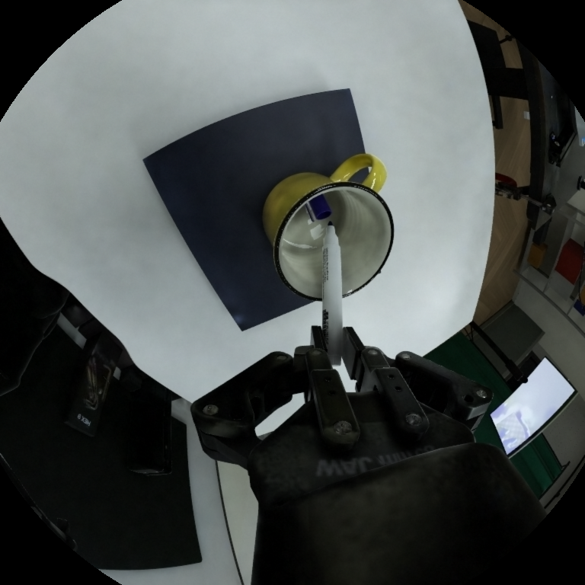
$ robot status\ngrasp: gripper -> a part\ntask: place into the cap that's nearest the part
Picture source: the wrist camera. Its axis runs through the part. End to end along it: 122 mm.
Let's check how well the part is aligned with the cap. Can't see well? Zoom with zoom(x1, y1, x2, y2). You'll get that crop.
zoom(270, 180, 370, 280)
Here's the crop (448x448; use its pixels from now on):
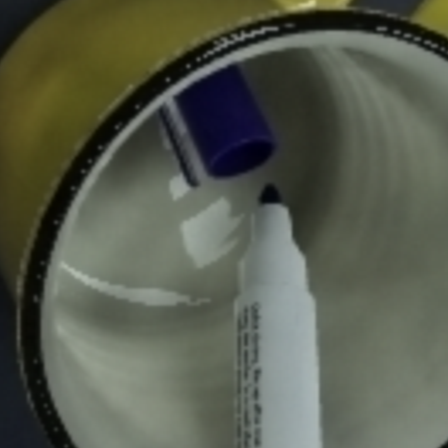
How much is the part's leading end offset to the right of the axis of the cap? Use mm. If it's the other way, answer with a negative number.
2.7
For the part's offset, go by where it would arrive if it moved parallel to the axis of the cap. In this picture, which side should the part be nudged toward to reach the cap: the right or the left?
It should be nudged toward the left.
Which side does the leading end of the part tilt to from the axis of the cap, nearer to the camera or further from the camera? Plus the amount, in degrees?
Further, 19°
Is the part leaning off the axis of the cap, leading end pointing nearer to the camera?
No
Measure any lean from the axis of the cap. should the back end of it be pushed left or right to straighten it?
right
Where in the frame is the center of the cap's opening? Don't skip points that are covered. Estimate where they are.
(242, 158)
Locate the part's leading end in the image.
(269, 185)
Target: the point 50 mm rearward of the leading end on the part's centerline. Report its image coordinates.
(277, 408)
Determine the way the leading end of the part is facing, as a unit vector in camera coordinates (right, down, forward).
[0.05, -0.93, 0.37]
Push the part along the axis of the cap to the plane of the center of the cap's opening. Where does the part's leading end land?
(258, 161)
